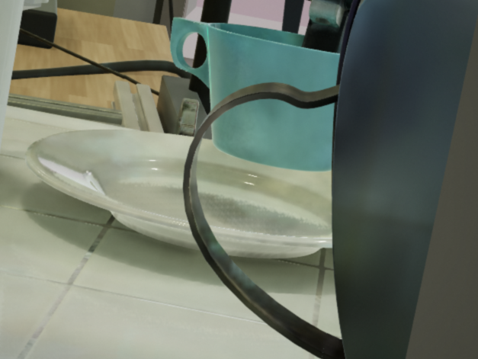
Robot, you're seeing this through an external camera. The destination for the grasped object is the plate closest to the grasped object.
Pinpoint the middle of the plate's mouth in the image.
(226, 182)
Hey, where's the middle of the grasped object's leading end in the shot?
(274, 158)
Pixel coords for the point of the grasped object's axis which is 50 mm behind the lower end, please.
(293, 67)
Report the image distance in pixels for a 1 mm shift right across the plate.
1.9
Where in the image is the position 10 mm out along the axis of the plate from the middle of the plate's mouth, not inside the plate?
(230, 164)
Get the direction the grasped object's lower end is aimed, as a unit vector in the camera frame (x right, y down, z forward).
[-0.20, 0.97, 0.17]
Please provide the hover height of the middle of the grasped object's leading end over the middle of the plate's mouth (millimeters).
15.1 mm
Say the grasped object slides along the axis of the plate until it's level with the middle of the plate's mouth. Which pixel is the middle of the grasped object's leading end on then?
(269, 185)
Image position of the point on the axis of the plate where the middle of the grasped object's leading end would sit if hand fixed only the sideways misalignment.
(231, 155)
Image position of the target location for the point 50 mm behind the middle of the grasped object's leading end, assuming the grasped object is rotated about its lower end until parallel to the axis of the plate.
(291, 67)
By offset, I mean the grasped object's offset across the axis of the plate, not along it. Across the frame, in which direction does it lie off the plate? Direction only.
right
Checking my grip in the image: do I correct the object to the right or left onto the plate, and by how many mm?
Left, 22.6 mm
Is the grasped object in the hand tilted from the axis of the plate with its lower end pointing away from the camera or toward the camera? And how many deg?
toward, 3°
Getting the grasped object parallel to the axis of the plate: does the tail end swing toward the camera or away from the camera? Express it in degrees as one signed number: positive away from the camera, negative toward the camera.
-3
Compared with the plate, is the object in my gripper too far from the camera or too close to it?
It's too far from the camera.
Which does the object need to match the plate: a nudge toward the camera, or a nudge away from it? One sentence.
It needs a nudge toward the camera.
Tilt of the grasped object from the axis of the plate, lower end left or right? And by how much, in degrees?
left, 1°
